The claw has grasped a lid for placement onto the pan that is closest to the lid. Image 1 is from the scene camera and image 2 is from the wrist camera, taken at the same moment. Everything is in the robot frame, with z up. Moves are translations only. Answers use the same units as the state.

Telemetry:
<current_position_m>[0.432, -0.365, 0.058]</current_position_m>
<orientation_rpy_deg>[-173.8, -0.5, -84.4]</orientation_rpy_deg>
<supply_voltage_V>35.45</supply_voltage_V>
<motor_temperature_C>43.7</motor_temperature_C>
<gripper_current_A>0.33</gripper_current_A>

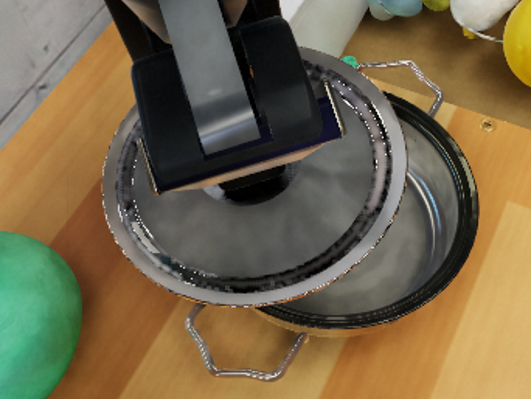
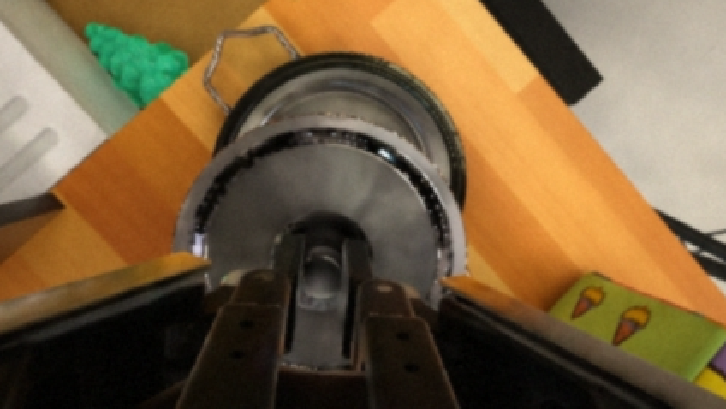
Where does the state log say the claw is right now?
[0.432, -0.365, 0.058]
